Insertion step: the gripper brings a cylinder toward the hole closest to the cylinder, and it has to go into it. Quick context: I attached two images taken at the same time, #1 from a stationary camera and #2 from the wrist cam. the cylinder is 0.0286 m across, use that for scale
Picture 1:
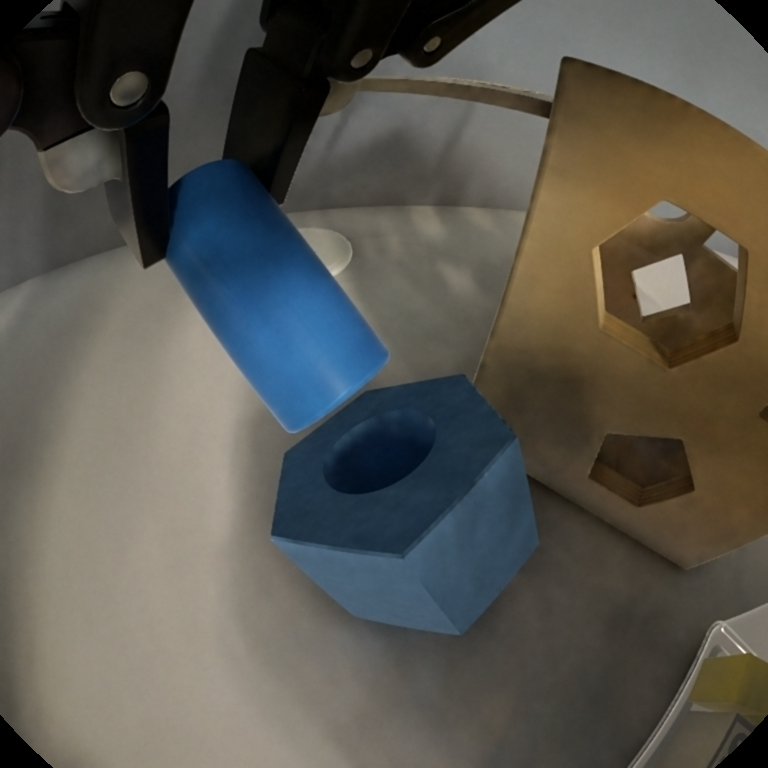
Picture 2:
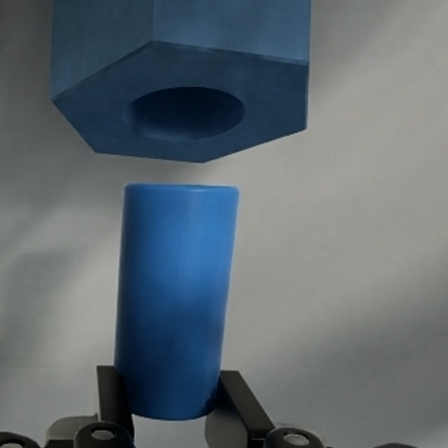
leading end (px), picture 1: (340, 394)
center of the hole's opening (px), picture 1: (377, 447)
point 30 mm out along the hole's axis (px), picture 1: (317, 337)
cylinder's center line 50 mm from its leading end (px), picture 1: (214, 223)
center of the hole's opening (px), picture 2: (182, 116)
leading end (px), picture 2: (181, 184)
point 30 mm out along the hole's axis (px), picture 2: (178, 239)
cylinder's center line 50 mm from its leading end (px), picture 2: (165, 376)
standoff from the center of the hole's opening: 1.6 cm
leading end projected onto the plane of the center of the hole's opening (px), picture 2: (183, 120)
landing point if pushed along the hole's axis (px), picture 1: (370, 447)
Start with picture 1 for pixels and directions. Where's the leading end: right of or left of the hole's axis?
left
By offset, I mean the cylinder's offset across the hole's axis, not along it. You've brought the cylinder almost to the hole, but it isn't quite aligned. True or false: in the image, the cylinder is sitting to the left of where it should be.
True
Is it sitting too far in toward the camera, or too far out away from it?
Too far out away from it
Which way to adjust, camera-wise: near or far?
Near.
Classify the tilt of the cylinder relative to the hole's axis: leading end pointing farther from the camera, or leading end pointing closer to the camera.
closer
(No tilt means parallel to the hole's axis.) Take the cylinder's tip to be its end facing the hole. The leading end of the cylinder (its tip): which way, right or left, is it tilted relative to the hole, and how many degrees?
Right, 9°
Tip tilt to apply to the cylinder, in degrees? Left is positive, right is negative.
+9°
